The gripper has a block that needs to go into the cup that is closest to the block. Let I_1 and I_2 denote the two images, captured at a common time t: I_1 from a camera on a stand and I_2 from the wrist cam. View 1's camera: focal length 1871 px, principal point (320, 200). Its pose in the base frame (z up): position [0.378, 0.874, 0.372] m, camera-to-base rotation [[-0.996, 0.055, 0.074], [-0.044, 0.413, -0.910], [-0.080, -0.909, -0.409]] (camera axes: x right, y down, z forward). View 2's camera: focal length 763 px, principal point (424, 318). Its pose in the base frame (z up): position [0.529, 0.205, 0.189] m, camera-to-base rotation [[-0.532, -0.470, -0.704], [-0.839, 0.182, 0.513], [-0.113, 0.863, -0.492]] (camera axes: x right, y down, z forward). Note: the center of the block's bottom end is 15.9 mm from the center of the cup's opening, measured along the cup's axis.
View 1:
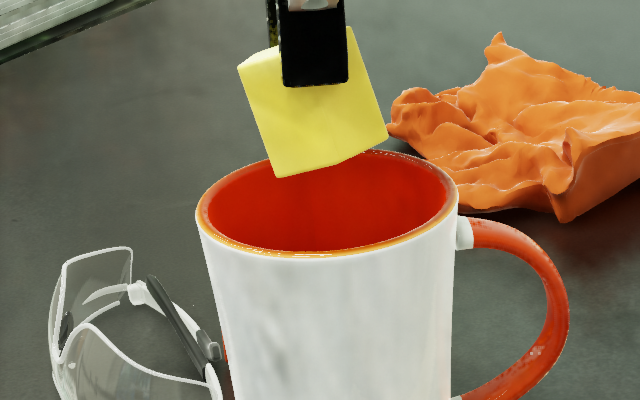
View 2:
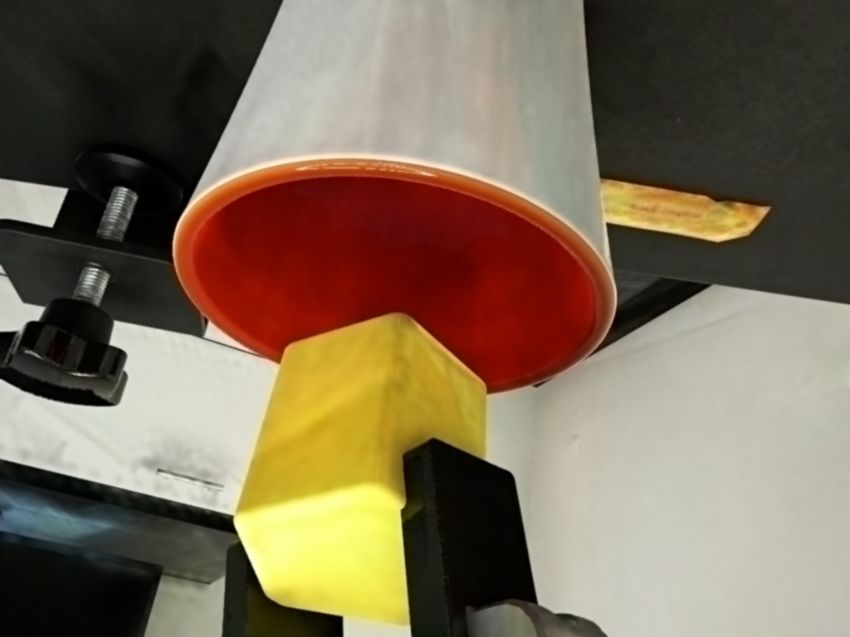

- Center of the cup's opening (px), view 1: (326, 197)
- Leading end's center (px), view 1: (331, 156)
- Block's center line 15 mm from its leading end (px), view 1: (316, 114)
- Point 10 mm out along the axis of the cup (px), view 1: (323, 170)
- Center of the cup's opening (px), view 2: (391, 310)
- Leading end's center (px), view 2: (381, 387)
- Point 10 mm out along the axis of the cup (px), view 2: (385, 353)
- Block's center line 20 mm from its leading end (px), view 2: (369, 466)
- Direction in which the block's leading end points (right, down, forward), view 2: [0.07, -0.65, 0.76]
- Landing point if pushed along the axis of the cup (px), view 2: (392, 319)
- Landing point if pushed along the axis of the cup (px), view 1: (335, 199)

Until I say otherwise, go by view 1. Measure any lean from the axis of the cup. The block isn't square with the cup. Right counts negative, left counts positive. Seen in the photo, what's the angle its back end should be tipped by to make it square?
-14.3°

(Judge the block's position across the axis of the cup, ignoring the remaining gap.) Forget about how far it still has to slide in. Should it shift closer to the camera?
No

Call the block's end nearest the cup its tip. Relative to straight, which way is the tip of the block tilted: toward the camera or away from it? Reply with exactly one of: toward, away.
toward

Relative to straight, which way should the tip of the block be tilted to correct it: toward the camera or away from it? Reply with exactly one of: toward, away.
away
